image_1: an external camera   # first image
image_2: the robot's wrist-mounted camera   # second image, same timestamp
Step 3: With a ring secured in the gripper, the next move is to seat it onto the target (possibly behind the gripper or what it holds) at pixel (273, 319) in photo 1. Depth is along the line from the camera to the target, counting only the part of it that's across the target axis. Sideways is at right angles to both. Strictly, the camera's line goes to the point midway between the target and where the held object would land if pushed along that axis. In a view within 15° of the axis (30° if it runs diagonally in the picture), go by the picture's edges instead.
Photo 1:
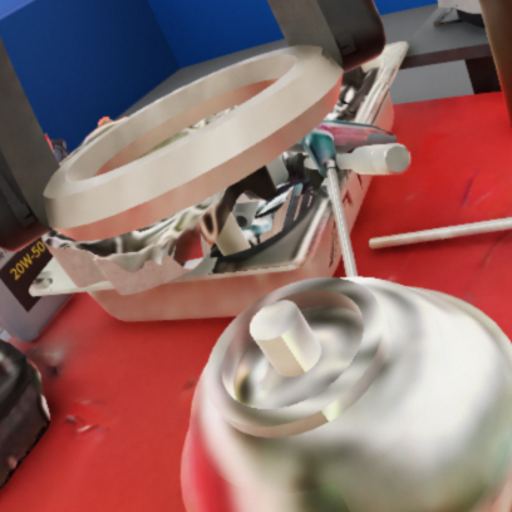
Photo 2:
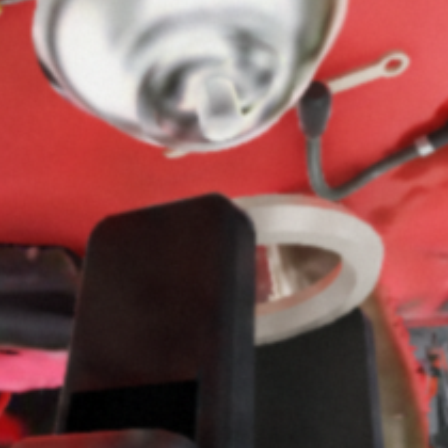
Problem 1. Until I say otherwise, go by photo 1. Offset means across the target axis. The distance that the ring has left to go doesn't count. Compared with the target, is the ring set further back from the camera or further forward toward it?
Further back
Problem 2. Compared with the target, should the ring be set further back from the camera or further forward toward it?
Further forward
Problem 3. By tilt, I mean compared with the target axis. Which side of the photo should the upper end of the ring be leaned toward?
The left.
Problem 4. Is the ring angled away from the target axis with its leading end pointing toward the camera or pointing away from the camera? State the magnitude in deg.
Toward, 4°
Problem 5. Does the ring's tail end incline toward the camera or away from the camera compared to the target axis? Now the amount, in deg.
Away, 4°
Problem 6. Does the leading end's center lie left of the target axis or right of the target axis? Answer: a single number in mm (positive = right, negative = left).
2.7
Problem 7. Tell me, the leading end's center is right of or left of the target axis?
Right
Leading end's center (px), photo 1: (196, 149)
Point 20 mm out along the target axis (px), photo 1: (207, 212)
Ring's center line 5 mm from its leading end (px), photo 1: (179, 114)
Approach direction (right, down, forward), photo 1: [0.32, 0.77, 0.55]
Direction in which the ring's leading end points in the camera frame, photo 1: [0.33, 0.81, 0.48]
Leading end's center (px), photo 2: (246, 262)
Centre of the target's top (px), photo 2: (223, 126)
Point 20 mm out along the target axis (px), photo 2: (248, 222)
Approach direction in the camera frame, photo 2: [-0.22, -0.69, 0.69]
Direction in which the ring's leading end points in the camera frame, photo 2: [-0.14, -0.71, 0.69]
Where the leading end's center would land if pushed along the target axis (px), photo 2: (210, 122)
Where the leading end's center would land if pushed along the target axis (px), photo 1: (286, 306)
